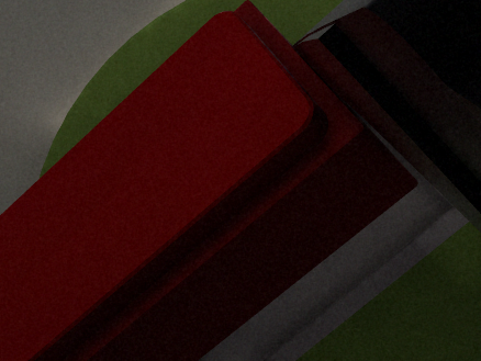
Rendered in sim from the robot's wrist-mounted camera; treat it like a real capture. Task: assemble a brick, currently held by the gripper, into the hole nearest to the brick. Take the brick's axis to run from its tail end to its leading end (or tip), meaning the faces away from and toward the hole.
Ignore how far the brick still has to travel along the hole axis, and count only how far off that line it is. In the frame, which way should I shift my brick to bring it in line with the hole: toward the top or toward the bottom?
top
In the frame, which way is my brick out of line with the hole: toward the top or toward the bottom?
bottom
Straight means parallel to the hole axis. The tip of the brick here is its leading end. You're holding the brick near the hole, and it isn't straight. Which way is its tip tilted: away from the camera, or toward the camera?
toward
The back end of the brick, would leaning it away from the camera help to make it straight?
No
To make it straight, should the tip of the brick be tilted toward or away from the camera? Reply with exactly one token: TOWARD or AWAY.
AWAY
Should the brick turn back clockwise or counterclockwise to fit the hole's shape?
counterclockwise
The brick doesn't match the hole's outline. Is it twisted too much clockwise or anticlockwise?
clockwise
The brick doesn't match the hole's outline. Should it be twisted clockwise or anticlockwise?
anticlockwise
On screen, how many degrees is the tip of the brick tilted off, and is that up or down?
8°, down
